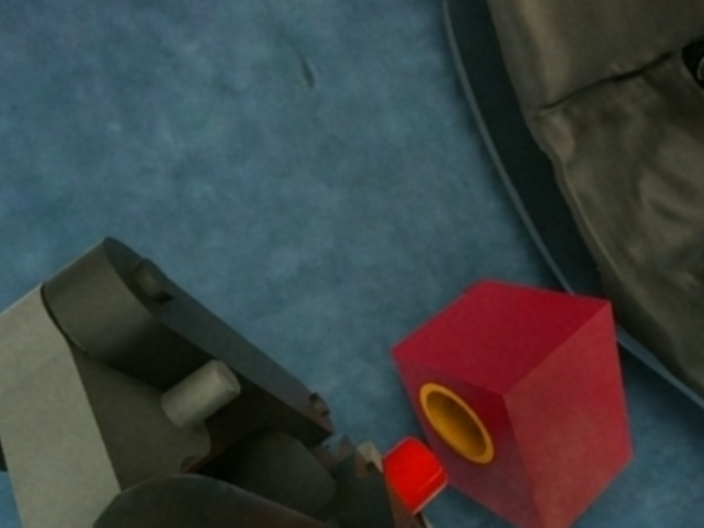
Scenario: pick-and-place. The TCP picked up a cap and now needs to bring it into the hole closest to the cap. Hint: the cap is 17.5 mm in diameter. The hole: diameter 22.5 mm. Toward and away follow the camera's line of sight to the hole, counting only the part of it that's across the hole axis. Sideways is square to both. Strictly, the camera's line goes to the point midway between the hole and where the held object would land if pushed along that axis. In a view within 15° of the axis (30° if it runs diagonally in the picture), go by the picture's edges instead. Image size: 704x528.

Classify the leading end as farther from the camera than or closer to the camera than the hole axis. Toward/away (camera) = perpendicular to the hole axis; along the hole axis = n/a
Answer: farther
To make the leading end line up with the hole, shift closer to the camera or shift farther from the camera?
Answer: closer
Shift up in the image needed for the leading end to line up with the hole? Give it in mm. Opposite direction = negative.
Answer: 2.4
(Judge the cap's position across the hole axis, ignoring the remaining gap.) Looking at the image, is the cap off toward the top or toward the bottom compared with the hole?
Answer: It's off toward the bottom of the image.
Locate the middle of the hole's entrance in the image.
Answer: (454, 423)
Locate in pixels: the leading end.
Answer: (426, 460)
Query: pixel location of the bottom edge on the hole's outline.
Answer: (482, 455)
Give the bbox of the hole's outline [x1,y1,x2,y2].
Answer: [426, 391, 486, 456]
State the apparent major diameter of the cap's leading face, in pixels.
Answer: 61 px
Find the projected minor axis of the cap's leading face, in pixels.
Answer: 18 px
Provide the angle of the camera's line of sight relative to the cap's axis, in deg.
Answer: 72 degrees
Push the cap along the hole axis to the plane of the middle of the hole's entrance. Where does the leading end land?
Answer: (449, 439)
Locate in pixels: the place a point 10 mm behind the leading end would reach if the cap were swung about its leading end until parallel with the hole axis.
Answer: (401, 482)
